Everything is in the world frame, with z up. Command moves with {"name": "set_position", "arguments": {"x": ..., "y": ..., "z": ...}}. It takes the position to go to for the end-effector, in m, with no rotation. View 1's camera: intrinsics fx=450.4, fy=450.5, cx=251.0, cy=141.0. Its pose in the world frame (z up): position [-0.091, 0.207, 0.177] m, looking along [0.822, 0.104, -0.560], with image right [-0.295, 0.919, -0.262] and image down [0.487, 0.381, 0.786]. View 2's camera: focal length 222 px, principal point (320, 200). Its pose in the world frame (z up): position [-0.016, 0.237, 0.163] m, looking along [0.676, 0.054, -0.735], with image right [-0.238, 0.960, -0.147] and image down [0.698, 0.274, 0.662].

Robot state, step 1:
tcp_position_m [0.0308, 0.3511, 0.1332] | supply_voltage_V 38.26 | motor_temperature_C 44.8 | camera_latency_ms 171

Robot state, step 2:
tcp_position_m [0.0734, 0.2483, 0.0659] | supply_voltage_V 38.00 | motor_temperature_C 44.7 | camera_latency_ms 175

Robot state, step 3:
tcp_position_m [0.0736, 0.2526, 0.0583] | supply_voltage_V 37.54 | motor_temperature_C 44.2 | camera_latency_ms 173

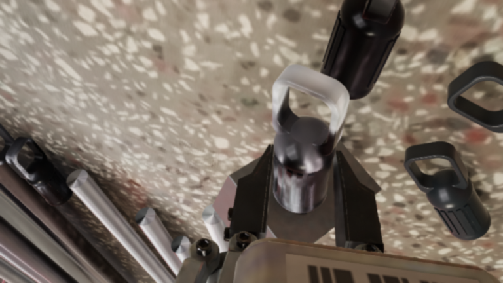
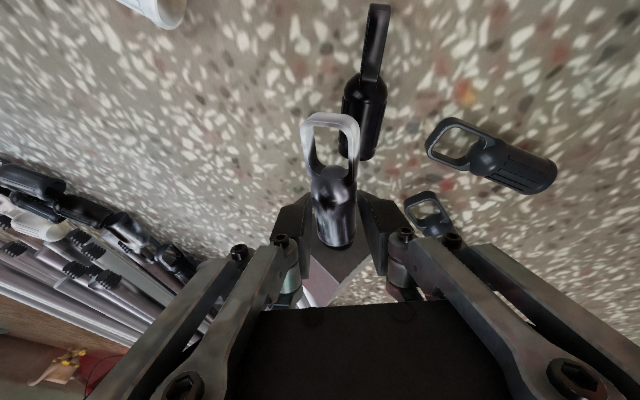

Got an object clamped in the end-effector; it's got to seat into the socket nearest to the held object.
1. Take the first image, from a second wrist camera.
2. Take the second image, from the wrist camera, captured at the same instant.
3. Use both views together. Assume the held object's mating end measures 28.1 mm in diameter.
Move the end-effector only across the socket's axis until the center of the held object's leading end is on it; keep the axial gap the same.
{"name": "set_position", "arguments": {"x": 0.0735, "y": 0.2552, "z": 0.0504}}
